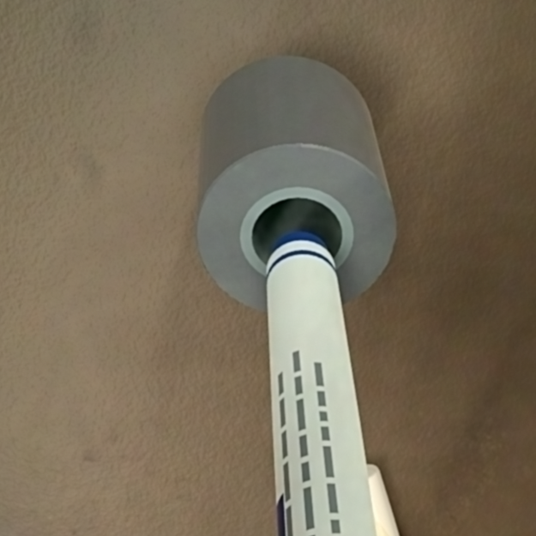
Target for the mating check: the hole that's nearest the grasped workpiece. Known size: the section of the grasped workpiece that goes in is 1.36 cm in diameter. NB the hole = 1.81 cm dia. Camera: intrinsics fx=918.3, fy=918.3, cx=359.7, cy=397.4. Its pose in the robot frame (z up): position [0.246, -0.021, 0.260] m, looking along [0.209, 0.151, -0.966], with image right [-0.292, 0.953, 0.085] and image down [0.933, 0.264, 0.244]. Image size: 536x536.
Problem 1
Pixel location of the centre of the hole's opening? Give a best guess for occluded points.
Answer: (297, 237)
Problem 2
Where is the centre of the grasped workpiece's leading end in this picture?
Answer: (299, 255)
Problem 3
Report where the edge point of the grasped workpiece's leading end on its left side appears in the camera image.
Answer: (270, 258)
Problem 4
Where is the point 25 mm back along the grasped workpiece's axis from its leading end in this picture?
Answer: (307, 332)
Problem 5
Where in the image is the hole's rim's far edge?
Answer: (301, 274)
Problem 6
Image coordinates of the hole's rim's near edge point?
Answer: (293, 197)
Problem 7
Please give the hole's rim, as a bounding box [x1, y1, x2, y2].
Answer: [251, 197, 342, 274]
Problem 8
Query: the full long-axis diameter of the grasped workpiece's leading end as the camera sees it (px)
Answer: 58
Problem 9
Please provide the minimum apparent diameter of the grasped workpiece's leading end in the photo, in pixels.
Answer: 48
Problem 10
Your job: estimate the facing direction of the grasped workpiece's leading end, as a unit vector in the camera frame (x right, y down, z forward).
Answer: [-0.10, -0.67, 0.74]
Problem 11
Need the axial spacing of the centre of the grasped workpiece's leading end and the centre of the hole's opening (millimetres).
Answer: 3
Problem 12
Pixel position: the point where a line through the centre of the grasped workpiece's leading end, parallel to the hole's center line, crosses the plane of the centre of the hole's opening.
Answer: (298, 248)
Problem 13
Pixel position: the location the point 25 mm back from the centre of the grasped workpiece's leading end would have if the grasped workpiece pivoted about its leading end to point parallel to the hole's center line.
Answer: (307, 334)
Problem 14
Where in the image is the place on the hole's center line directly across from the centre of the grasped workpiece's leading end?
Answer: (297, 244)
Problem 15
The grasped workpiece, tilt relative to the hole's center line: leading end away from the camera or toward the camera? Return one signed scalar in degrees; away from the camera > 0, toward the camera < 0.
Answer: 1
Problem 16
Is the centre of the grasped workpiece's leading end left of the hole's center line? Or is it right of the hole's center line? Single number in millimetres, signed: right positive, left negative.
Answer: 0
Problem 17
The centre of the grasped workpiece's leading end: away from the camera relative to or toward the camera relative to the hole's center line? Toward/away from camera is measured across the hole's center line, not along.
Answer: away
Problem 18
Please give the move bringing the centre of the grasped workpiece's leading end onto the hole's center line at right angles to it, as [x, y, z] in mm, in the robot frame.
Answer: [-2.0, -0.9, 1.2]
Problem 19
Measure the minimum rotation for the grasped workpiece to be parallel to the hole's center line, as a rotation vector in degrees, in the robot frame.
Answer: [0, 1, 0]
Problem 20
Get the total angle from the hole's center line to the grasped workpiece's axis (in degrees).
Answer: 1
